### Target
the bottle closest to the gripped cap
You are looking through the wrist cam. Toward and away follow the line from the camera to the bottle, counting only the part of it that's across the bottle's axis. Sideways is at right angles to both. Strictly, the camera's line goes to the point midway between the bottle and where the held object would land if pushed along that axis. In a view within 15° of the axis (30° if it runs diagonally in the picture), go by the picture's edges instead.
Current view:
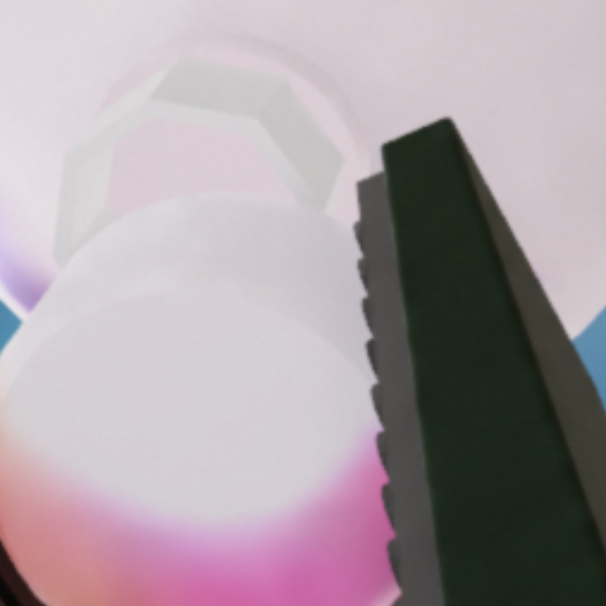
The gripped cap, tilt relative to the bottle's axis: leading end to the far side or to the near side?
far side
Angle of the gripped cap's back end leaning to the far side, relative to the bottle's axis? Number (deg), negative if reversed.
-5
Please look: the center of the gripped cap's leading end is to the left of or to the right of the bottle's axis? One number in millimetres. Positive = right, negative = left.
8
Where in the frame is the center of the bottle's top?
(186,233)
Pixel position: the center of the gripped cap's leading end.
(234,384)
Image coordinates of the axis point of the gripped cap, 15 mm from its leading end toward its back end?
(198,475)
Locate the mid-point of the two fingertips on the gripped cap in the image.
(229,406)
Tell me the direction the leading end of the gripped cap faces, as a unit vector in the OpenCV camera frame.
[0.21, -0.18, 0.96]
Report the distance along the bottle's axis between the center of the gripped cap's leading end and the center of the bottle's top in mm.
25 mm
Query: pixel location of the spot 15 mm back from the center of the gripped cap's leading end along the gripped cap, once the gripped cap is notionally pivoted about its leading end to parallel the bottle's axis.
(188,492)
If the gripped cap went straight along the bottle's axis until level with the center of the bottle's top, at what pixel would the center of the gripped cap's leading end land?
(293,248)
